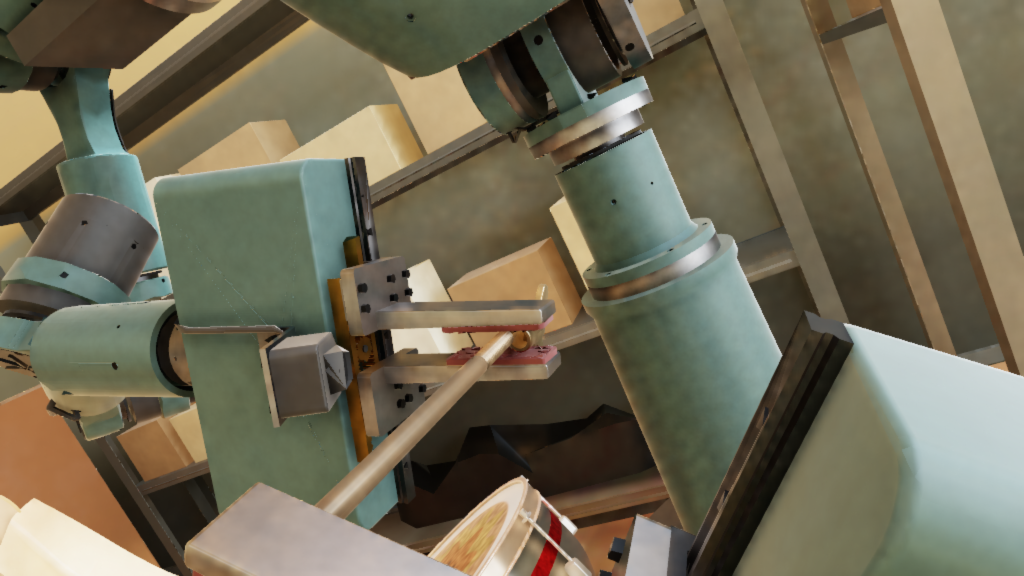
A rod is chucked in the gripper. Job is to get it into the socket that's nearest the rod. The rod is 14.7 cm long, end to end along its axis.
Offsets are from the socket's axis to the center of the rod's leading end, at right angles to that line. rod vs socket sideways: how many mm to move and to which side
4.6 mm, right

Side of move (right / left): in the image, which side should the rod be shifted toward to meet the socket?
Right

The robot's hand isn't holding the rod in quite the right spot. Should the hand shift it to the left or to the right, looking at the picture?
It should shift it to the right.

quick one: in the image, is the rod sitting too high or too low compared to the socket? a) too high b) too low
a

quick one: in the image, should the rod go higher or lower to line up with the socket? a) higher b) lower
b

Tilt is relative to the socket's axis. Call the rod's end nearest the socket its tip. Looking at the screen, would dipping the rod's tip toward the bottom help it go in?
Yes

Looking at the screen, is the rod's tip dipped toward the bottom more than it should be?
No
